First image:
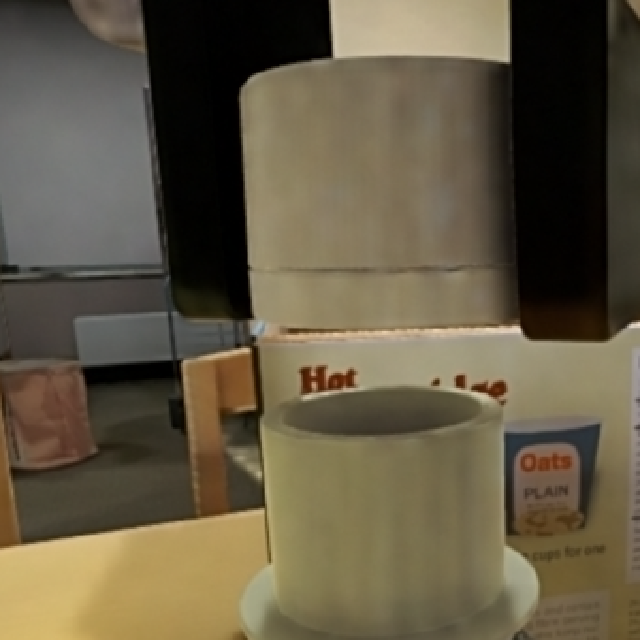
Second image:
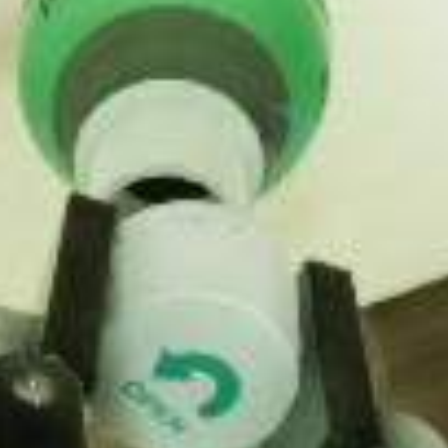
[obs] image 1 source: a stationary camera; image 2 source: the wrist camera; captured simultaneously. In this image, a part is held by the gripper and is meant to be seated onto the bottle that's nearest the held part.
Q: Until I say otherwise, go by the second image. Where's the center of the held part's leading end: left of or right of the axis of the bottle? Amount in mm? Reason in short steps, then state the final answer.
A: Leading end at (190, 289), bottle at (165, 235)
Gap along the axis ≈ 10.6 mm
Pushed straight on, it lands at (191, 247)
Its miss has a component of 26.2 px right
Scale that way ≈ 6.45 px/mm
Offset = 26.2 / 6.45 = 4.1 mm
Answer: Right, 4.1 mm

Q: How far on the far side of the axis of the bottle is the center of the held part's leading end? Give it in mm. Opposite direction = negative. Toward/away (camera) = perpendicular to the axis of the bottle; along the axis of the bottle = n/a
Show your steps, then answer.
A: The second image: leading end at (190, 289), bottle at (165, 235)
The first image: leading end at (414, 309), bottle at (383, 408)
Let g be the gap along the axis, d the offset away from the second image's camera, and s the offset to the right in the second image
s ≈ 4.1 mm
In the second image it looks 7.6 mm out along the axis: 0.56 g + 0.83 d - 0.02 s = 7.6
In the first image it looks 9.7 mm out along the axis: 0.97 g - 0.22 d - 0.05 s = 9.7
Solving: g = 10.7 mm, d = 2.1 mm
Answer: +2.1

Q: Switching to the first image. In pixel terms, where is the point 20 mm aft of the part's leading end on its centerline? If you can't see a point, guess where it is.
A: (404, 95)

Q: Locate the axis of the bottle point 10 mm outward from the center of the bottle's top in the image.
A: (378, 313)

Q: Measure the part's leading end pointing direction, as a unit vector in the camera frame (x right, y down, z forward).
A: [0.02, 0.98, 0.22]

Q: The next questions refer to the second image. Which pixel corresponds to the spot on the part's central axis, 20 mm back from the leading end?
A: (189, 382)

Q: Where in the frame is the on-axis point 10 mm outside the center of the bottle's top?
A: (163, 274)

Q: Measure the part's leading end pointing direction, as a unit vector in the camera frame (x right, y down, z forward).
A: [-0.04, -0.57, 0.82]

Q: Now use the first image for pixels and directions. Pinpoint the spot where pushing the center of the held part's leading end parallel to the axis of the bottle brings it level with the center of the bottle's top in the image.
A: (418, 412)
